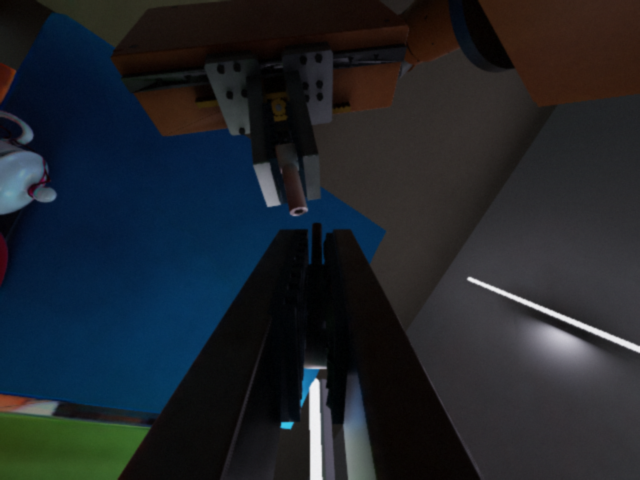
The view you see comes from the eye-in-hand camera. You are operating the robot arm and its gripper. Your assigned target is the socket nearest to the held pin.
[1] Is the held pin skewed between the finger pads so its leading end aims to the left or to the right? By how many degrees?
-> right, 0.4°

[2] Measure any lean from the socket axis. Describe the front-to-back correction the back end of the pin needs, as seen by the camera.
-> Leaning away from the camera

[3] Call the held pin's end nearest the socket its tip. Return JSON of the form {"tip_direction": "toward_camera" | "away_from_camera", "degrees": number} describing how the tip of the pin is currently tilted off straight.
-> {"tip_direction": "away_from_camera", "degrees": 2.0}

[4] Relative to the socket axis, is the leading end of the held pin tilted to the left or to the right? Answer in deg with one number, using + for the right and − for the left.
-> 10.7

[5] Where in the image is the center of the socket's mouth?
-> (298, 211)

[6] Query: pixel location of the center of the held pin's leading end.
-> (317, 223)

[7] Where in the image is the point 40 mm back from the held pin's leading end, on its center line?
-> (315, 356)

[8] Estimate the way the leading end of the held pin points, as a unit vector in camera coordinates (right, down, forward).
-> [0.00, -0.93, 0.37]

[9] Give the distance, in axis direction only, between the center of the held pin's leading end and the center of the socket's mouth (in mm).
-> 6.0 mm

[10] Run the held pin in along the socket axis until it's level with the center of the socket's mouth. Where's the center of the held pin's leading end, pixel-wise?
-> (313, 208)
